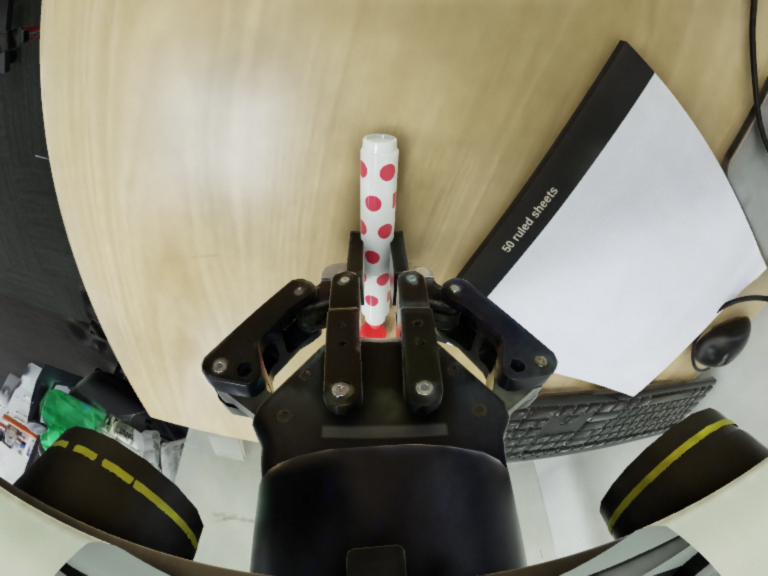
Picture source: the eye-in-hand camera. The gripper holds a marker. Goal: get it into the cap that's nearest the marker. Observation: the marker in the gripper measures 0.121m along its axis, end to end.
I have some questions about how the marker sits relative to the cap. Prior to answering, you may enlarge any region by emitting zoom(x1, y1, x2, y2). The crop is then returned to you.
zoom(340, 250, 440, 350)
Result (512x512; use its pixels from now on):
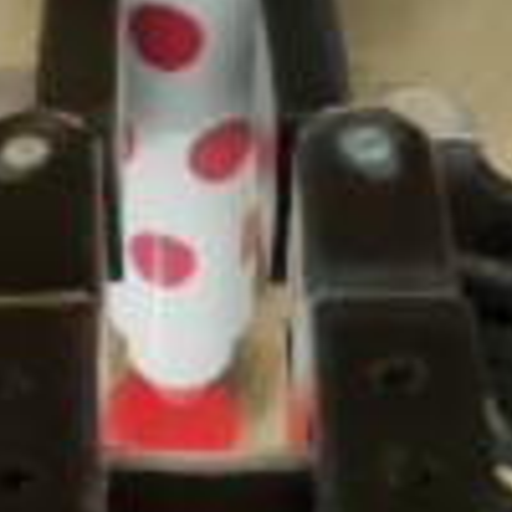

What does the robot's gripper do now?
Swing the marker's back end 9 deg right, pivoting on its leading end. Shift the marker 1.8 mm closer to the camera. Then slide it straight in.

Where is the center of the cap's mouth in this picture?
(171, 417)

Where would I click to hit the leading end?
(178, 390)

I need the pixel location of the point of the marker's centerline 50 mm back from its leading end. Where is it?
(186, 76)

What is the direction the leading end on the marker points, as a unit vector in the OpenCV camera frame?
[-0.03, 0.75, 0.67]

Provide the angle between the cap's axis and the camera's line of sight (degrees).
42 deg

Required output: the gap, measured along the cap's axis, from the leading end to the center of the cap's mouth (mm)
3.3 mm

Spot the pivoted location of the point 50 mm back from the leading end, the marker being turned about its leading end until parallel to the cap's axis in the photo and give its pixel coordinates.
(257, 81)

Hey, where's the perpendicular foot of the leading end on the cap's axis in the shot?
(175, 400)

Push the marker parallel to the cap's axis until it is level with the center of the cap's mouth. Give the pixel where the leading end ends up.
(174, 407)

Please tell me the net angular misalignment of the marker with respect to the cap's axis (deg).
9 deg
